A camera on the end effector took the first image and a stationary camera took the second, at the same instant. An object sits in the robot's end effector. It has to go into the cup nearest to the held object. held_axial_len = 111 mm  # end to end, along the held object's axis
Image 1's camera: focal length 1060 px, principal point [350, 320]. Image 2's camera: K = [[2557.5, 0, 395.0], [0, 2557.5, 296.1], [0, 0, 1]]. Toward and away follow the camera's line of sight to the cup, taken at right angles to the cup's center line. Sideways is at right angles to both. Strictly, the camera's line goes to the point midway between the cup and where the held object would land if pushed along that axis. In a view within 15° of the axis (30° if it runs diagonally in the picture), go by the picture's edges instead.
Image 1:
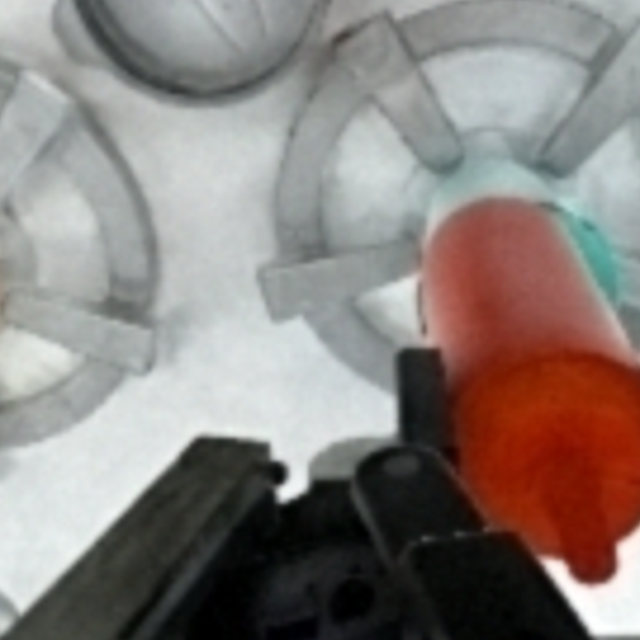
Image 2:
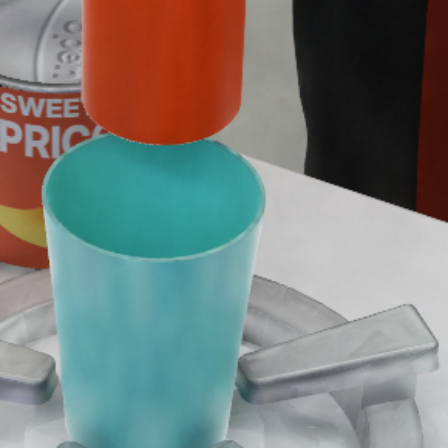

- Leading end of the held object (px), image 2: [161, 99]
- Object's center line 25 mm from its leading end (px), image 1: [511, 311]
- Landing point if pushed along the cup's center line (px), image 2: [159, 154]
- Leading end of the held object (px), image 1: [498, 270]
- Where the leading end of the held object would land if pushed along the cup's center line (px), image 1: [492, 250]
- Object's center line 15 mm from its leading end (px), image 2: [163, 42]
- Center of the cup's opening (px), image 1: [518, 298]
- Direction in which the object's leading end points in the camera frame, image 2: [-0.08, 0.77, 0.64]
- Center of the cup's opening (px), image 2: [154, 192]
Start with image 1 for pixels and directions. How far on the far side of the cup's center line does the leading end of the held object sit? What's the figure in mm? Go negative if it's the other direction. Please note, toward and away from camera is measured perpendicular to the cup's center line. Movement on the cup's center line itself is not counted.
-14
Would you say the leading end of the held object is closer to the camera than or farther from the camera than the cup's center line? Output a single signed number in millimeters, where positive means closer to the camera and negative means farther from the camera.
14
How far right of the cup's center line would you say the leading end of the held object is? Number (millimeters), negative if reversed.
-2
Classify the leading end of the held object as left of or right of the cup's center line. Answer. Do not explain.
Left
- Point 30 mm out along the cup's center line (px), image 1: [534, 347]
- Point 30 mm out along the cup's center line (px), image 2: [158, 77]
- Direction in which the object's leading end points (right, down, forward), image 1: [0.03, -0.37, 0.93]
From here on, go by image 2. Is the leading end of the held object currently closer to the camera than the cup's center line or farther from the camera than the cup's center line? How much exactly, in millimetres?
14 mm farther
